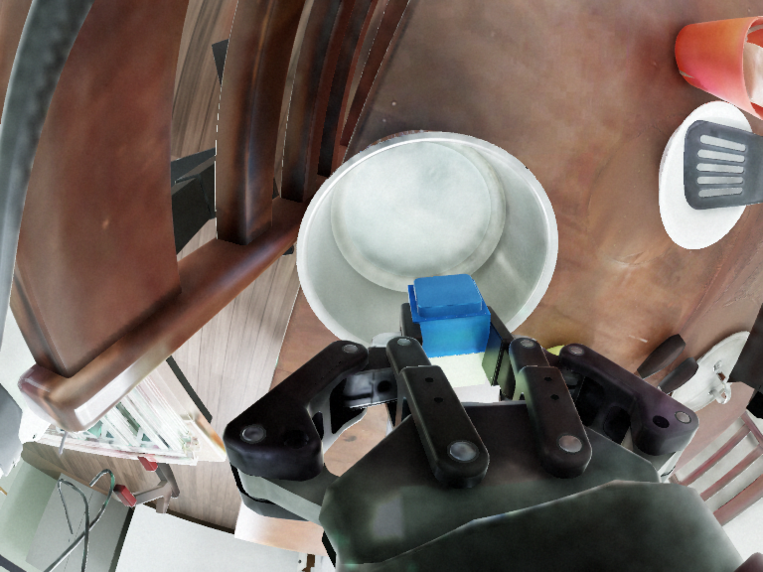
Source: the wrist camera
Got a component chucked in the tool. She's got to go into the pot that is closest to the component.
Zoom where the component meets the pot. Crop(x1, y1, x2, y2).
crop(210, 100, 600, 490)
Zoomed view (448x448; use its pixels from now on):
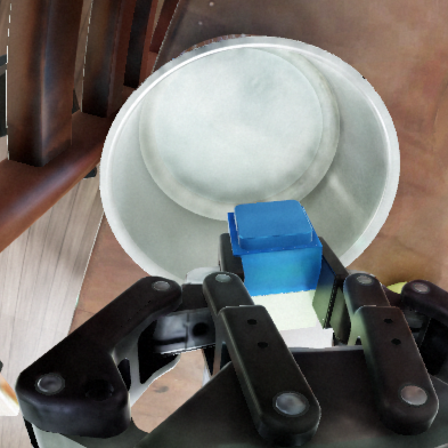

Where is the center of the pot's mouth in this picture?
(255, 193)

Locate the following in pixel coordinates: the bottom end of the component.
(266, 248)

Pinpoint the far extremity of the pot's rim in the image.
(277, 295)

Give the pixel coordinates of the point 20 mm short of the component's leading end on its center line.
(273, 275)

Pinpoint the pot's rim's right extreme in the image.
(394, 161)

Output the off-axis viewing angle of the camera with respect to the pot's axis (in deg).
32

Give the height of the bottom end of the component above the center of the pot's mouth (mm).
35.4

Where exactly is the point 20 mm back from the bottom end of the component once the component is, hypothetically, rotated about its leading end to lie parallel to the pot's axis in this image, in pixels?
(272, 279)

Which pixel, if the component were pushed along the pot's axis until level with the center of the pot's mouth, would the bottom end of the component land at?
(256, 203)

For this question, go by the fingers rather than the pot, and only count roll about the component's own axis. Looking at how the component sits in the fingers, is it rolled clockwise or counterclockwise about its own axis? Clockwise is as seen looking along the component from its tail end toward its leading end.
Counterclockwise

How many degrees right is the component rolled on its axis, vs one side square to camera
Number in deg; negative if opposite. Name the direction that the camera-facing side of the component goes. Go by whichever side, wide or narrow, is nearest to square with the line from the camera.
12

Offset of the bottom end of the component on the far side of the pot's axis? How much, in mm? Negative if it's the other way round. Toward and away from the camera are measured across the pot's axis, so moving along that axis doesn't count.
6.0

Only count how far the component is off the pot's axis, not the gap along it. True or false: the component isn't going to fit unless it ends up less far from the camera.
True

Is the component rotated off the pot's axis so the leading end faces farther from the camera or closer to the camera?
Farther
